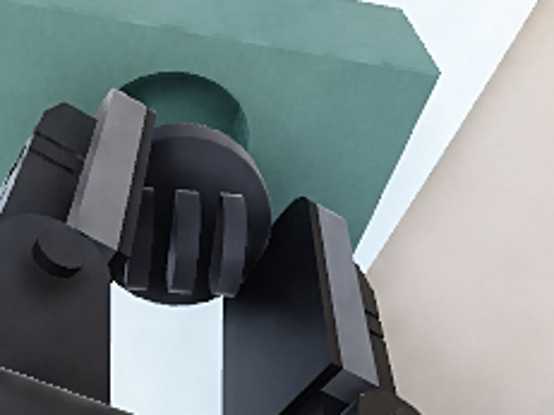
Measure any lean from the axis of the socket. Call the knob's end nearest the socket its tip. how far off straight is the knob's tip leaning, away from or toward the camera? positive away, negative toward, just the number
+15°
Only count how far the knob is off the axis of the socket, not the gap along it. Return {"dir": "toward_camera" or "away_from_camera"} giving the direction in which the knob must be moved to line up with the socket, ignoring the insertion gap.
{"dir": "away_from_camera"}
